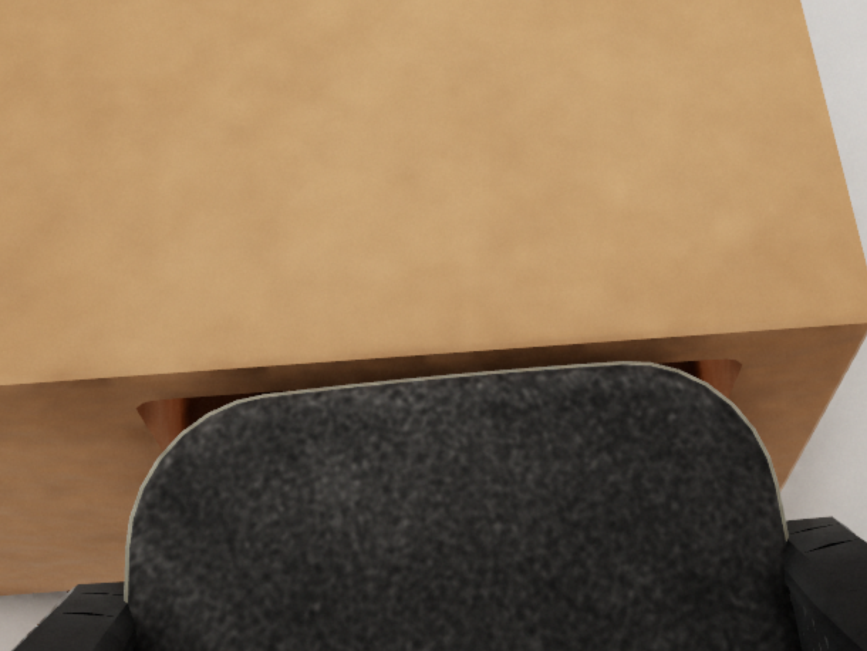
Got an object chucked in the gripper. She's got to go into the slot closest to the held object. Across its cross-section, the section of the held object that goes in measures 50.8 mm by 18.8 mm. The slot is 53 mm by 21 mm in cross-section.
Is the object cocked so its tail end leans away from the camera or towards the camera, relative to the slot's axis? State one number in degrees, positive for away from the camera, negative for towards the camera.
4
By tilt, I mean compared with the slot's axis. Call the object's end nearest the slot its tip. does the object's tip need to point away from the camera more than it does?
yes
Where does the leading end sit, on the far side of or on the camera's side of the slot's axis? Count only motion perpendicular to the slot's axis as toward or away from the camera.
camera's side
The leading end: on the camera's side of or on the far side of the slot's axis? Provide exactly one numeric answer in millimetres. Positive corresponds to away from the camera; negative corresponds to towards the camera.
-9.1
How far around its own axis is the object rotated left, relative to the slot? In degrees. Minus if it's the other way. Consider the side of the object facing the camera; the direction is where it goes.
0
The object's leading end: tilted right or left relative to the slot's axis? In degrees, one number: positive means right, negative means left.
-1
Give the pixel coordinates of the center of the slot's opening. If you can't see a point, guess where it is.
[444, 422]
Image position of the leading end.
[445, 405]
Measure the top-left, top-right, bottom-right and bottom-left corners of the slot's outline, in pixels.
[132, 401], [745, 357], [713, 440], [178, 481]
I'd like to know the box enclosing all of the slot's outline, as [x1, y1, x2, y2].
[132, 357, 745, 481]
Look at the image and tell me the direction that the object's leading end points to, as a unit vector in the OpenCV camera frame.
[-0.10, -0.87, 0.49]
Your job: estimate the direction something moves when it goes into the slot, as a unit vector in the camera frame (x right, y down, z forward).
[-0.08, -0.83, 0.55]
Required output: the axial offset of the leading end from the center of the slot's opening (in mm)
1.9 mm
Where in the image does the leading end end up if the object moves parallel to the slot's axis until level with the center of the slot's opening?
[444, 385]
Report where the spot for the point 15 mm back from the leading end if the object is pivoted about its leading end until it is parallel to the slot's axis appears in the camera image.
[456, 582]
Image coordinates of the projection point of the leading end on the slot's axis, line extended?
[446, 442]
